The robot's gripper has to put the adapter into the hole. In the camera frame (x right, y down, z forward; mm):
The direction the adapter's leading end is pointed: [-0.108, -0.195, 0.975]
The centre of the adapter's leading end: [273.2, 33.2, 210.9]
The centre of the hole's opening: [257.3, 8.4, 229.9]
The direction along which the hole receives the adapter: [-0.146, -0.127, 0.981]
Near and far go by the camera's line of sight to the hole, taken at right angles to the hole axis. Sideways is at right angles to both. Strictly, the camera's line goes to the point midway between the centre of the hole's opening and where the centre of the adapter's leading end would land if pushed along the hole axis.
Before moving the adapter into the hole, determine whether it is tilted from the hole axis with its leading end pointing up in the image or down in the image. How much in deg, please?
Up, 4°
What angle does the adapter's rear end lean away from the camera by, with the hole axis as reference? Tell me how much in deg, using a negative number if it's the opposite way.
-2
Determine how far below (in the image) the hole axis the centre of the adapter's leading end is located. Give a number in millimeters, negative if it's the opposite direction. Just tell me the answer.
19.8
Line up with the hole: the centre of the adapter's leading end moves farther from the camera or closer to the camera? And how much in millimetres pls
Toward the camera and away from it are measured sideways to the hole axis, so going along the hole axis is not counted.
Closer, 15.9 mm
